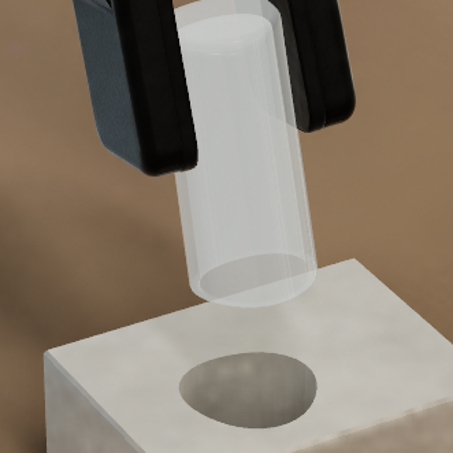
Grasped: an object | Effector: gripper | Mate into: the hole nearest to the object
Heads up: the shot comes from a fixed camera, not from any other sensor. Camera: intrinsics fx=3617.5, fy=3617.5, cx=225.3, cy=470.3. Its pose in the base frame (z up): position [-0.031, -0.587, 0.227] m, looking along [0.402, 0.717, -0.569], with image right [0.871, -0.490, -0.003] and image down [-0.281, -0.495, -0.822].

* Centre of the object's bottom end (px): (256, 279)
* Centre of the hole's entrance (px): (250, 389)
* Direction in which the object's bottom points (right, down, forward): [0.13, 0.87, 0.48]
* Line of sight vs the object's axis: 64°
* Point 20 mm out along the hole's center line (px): (250, 250)
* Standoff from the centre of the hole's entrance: 16.0 mm
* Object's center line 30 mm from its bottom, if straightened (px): (256, 59)
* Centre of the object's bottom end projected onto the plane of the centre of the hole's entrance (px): (256, 389)

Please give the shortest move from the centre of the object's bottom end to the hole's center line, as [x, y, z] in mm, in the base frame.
[-0.5, 0.5, 0.0]

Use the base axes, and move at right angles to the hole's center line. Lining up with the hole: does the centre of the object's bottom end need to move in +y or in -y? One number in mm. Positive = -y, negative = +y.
-0.5

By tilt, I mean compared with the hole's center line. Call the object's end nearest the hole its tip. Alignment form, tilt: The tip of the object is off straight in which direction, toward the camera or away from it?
The tip is off straight by 6° toward the camera.

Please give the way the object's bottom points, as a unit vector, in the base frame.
[0.06, -0.15, -0.99]

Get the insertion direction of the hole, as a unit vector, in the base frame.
[0.00, 0.00, -1.00]
